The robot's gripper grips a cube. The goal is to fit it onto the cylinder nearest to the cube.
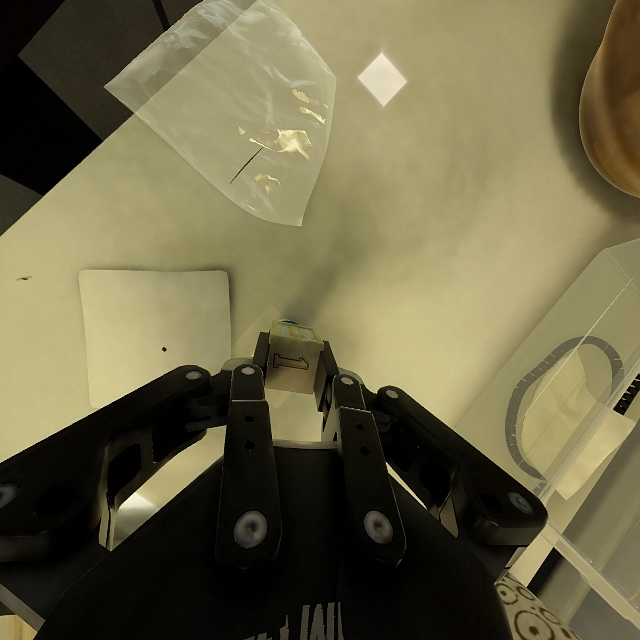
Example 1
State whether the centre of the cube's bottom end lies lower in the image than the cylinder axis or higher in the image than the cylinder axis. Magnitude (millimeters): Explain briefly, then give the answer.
Leading end at [290, 346], cylinder at [286, 339]
Gap along the axis ≈ 27.9 mm
Pushed straight on, it lands at [288, 341]
Its miss has a component of 2.5 px down in the image
Scale that way ≈ 1.32 px/mm
Offset = 2.5 / 1.32 = 1.9 mm
So: lower, 1.9 mm

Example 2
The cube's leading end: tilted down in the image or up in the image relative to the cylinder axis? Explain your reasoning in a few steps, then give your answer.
Leading end at [290, 346]
30 mm back along its center line: [293, 365]
If it were straight, that would be at [293, 353]
The difference has a component of 12.5 px down in the image
At about 1.88 px/mm, that's 12.5 / 1.88 = 6.6 mm
Its rear end leans asin(6.6 / 30) = 13° that way, so its leading end points up in the image
So: up

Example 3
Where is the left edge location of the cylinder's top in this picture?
[266, 339]

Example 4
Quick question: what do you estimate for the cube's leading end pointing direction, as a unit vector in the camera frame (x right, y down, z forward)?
[-0.15, -0.24, 0.96]
